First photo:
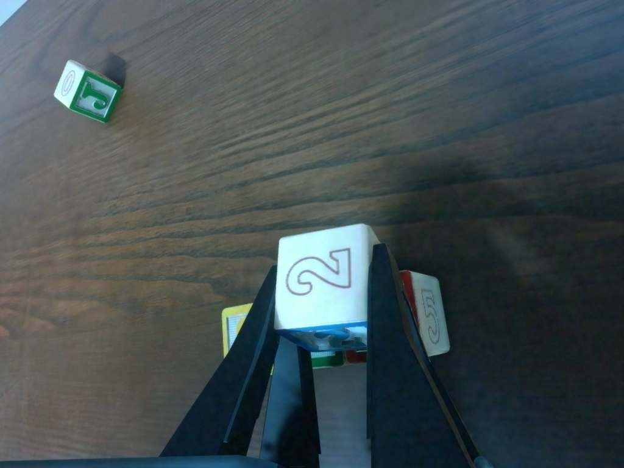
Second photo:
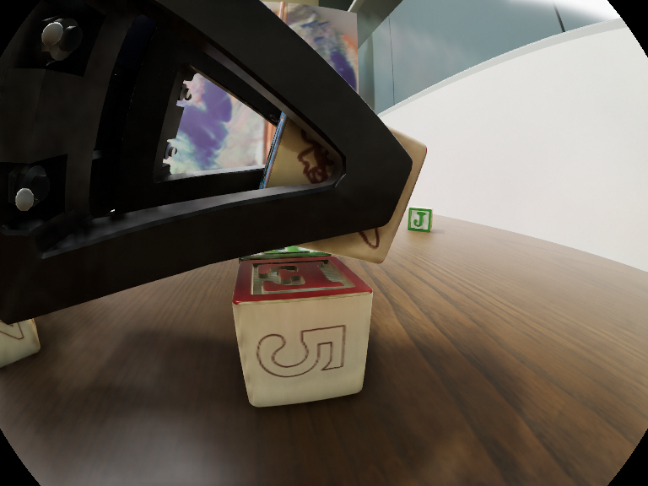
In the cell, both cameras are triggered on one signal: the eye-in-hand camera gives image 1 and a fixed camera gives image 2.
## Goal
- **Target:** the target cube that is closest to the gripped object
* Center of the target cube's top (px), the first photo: (377, 317)
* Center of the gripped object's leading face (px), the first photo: (351, 306)
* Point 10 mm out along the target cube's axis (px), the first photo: (364, 317)
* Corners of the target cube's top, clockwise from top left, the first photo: (336, 282), (411, 268), (425, 358), (345, 365)
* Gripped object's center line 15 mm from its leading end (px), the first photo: (337, 292)
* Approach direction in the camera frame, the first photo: [0.55, 0.16, 0.82]
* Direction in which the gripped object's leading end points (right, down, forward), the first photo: [0.38, 0.44, 0.81]
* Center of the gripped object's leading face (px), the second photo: (309, 230)
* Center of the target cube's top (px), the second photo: (295, 273)
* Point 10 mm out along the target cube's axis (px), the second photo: (295, 233)
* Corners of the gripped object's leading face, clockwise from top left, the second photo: (255, 202), (344, 224), (381, 267), (250, 240)
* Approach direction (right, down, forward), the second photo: [-0.02, 0.98, 0.22]
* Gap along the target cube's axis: 10 mm
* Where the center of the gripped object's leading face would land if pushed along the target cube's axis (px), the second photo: (309, 267)
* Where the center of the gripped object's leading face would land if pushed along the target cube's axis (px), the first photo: (364, 307)

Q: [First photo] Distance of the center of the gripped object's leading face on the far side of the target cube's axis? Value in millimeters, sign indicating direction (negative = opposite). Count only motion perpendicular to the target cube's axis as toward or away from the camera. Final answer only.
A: 5

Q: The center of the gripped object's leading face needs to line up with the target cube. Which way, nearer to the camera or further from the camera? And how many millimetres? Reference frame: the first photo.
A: 5 mm nearer

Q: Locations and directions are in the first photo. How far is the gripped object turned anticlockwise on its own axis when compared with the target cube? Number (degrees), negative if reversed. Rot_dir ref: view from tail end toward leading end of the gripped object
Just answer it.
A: 0

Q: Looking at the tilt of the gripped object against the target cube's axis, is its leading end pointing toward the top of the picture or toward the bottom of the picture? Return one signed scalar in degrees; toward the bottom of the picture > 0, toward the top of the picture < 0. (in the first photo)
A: 17

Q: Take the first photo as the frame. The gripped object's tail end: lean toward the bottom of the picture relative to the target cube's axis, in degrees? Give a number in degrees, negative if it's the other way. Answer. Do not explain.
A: -17

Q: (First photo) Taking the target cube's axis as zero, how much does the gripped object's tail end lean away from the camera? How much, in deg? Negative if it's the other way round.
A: -9

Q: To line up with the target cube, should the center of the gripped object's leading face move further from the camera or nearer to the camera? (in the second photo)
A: Nearer

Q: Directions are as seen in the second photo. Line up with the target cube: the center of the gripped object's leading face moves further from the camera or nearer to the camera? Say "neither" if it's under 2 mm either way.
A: Nearer
